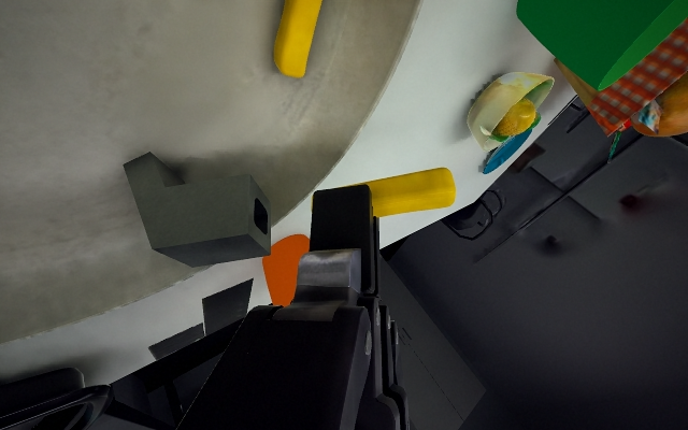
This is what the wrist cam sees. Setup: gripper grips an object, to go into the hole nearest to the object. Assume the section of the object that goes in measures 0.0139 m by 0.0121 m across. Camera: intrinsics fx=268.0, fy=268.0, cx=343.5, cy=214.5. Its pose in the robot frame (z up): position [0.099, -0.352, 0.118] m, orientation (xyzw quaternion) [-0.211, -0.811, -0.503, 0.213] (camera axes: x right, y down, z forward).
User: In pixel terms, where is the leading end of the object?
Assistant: x=314, y=209

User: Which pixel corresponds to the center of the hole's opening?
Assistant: x=261, y=216

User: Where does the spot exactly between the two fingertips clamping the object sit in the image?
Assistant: x=348, y=199

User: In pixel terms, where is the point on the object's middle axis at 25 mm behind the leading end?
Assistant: x=374, y=199

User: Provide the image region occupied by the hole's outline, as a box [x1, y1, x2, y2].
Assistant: [253, 197, 267, 235]

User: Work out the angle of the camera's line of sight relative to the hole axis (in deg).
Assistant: 71

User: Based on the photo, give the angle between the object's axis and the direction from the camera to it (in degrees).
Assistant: 70

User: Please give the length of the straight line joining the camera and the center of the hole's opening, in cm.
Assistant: 11.5 cm

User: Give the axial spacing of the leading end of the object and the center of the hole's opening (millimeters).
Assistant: 21.9

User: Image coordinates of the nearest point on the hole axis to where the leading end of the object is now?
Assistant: x=313, y=208

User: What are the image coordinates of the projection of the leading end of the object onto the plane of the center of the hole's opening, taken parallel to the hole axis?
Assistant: x=261, y=218

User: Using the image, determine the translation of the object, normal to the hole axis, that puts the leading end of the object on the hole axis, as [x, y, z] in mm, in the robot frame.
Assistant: [-0.2, -0.4, -0.4]

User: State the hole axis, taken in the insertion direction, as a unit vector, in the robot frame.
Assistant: [0.89, -0.03, -0.45]

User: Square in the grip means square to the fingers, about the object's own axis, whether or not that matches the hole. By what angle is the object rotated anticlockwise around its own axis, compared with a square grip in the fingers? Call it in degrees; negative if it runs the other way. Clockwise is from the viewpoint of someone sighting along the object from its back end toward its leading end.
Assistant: -1

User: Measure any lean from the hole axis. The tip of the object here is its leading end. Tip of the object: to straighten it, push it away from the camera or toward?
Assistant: Toward

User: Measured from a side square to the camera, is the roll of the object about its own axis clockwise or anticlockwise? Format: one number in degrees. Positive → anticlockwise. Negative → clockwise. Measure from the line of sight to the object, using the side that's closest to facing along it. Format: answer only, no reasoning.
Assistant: -30

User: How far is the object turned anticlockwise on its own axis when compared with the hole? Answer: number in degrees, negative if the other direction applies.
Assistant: 0

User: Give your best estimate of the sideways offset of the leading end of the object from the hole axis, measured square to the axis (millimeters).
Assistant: 0.6
